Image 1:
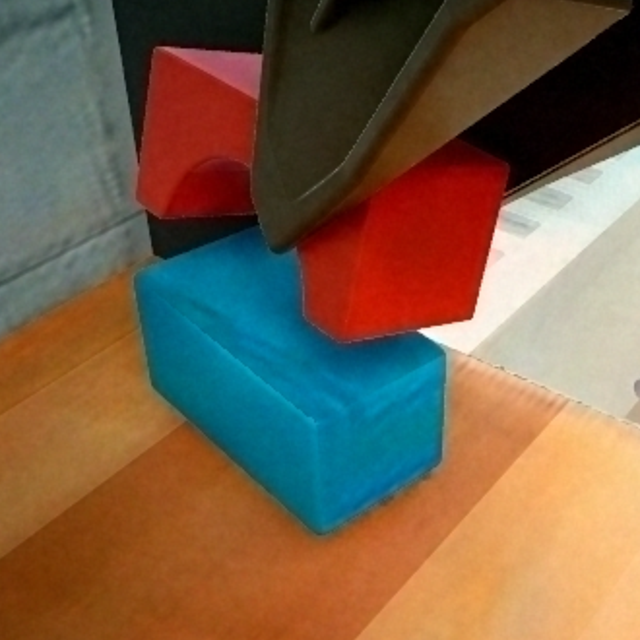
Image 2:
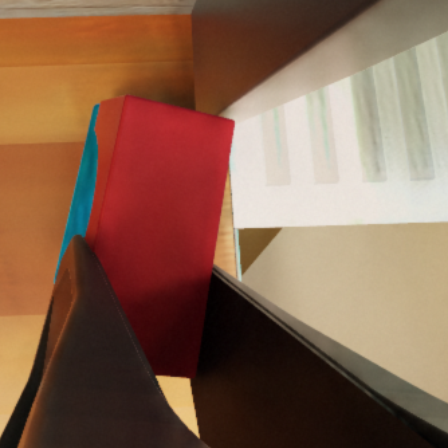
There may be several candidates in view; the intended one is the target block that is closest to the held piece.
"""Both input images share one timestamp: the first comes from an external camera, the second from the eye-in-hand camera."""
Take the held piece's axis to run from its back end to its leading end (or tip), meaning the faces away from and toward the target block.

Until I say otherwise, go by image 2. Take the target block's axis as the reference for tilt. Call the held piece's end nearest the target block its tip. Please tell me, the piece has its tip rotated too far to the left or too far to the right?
Too far to the left.

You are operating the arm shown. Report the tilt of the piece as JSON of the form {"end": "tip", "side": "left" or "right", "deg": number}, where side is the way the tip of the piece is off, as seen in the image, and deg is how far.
{"end": "tip", "side": "left", "deg": 17}

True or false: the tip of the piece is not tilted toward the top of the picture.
False

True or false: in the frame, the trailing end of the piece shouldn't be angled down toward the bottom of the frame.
True

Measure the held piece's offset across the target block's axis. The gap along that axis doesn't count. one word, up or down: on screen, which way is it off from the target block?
down
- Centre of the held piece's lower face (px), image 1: (299, 260)
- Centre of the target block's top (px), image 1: (285, 307)
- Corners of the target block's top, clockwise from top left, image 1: (127, 269), (262, 218), (450, 347), (313, 420)
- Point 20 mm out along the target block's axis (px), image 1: (278, 212)
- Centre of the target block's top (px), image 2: (119, 201)
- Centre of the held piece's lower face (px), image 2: (126, 212)
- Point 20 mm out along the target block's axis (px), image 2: (116, 211)
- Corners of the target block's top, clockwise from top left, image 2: (93, 102), (183, 121), (148, 309), (51, 287)
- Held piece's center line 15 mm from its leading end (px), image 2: (142, 222)
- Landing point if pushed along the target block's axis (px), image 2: (127, 208)
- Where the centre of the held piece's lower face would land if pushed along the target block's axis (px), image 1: (302, 304)
